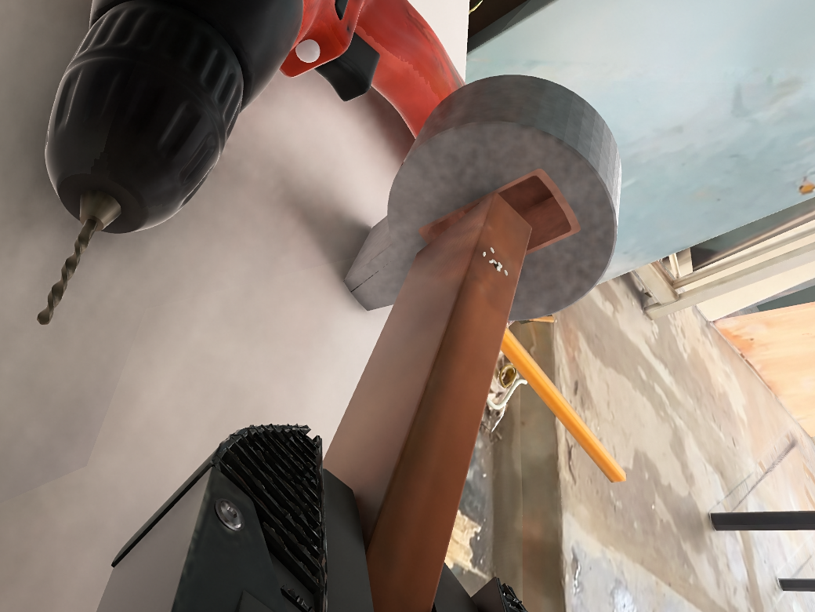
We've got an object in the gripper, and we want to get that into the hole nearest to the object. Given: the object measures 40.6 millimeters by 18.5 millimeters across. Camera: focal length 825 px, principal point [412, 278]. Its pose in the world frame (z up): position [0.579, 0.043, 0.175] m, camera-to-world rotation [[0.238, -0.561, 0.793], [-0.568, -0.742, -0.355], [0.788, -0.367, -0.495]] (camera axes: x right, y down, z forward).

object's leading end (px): [472, 242]
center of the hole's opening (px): [498, 229]
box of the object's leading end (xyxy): [415, 190, 533, 288]
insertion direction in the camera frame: [0.24, -0.56, 0.79]
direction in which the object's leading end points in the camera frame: [0.25, -0.57, 0.79]
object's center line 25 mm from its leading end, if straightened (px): [458, 283]
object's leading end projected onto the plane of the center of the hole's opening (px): [473, 238]
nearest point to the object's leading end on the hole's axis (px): [497, 232]

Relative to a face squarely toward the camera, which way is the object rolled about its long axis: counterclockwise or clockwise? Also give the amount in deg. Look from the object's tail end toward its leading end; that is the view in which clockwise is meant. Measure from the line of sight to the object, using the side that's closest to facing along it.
28 degrees clockwise

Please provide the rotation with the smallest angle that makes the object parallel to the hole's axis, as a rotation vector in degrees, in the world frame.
[0, 1, 0]

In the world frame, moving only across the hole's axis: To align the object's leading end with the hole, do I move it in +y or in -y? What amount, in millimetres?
0.7 mm -y

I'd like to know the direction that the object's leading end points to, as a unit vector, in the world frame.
[1.00, 0.00, 0.02]

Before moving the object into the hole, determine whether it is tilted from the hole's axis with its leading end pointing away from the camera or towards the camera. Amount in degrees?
1 degree towards

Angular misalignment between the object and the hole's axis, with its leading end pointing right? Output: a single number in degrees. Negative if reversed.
1

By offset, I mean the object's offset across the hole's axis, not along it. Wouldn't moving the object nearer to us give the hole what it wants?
Yes

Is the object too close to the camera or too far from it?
Too far

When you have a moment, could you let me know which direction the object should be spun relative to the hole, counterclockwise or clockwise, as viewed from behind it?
Clockwise

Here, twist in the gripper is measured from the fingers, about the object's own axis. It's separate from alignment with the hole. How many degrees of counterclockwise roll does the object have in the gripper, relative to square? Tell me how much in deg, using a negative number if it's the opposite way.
-1
